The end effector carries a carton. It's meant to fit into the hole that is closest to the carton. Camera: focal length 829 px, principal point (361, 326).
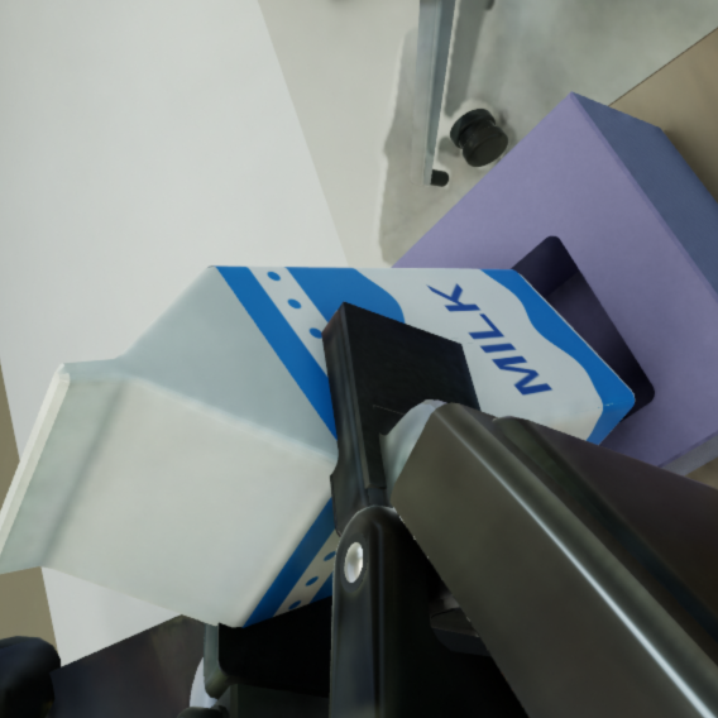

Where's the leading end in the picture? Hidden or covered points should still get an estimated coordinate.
(525, 394)
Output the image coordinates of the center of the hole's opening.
(532, 364)
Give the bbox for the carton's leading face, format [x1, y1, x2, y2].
[430, 268, 644, 520]
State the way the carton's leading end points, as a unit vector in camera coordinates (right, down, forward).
[0.71, -0.04, 0.70]
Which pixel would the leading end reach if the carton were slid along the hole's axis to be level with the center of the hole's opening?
(539, 392)
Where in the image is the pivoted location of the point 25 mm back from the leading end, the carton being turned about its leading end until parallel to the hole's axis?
(454, 402)
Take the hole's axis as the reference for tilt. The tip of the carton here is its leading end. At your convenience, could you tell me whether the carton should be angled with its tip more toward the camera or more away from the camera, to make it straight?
Away
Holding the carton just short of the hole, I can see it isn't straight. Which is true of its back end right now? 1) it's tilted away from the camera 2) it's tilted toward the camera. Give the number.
1
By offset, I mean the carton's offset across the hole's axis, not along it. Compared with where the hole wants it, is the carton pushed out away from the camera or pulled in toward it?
Pulled in
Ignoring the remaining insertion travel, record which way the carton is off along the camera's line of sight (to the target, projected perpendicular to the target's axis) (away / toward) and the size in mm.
Toward, 1 mm
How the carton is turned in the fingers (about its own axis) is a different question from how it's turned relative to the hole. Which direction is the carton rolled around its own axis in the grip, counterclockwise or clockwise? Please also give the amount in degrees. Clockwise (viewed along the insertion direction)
4° counterclockwise
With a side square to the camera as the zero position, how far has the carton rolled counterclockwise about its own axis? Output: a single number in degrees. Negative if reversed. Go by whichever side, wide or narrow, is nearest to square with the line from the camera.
36
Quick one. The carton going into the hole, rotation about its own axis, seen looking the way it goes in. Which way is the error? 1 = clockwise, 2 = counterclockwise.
2
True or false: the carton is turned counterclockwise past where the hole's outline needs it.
True
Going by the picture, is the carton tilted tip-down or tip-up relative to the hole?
tip-up
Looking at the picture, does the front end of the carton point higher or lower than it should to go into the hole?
higher
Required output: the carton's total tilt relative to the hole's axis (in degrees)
3
